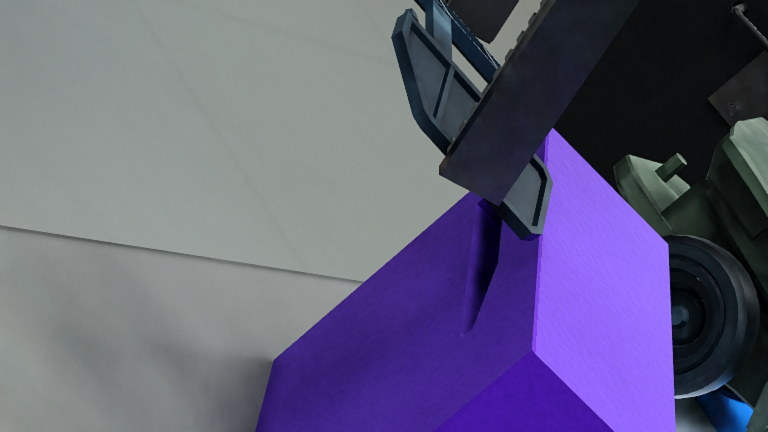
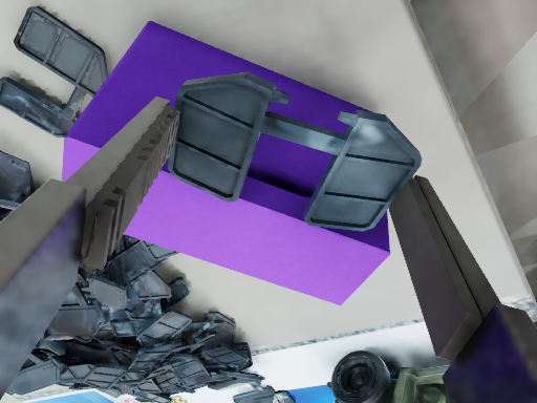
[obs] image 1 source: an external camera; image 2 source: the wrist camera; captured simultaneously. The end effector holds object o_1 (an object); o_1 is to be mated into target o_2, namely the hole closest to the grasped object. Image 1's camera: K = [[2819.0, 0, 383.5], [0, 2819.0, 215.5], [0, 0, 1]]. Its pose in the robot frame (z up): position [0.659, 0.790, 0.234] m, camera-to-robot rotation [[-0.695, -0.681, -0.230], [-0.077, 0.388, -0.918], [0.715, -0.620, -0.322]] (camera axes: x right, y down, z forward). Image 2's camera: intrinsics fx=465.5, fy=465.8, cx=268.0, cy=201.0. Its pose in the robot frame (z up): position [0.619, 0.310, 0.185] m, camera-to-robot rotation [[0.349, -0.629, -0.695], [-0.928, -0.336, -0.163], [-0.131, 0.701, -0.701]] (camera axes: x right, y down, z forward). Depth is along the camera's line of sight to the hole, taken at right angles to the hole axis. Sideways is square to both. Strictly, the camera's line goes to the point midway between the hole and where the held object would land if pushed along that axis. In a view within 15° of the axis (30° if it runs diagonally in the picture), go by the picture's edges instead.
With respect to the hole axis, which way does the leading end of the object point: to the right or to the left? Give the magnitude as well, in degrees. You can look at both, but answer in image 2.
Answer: 4 deg right
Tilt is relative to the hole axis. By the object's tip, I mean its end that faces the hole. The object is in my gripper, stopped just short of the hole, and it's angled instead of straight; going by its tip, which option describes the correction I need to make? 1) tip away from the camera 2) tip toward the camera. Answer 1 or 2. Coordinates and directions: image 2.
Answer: 2
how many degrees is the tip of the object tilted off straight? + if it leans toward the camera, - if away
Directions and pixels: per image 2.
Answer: -6°
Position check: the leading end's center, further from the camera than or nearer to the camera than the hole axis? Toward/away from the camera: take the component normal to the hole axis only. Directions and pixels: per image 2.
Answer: nearer
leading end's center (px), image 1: [537, 162]
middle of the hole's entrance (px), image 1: [484, 254]
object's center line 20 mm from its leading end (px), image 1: [472, 89]
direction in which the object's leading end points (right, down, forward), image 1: [0.64, 0.69, 0.34]
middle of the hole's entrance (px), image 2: [274, 177]
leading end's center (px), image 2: [270, 206]
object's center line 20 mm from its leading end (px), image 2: [288, 162]
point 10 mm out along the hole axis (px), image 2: [284, 157]
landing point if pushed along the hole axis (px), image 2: [261, 221]
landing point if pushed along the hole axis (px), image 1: [564, 189]
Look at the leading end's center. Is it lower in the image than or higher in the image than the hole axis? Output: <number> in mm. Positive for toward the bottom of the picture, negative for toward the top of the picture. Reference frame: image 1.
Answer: -20.0
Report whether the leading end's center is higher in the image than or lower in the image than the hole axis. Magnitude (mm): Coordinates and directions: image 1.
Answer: 20.0 mm higher
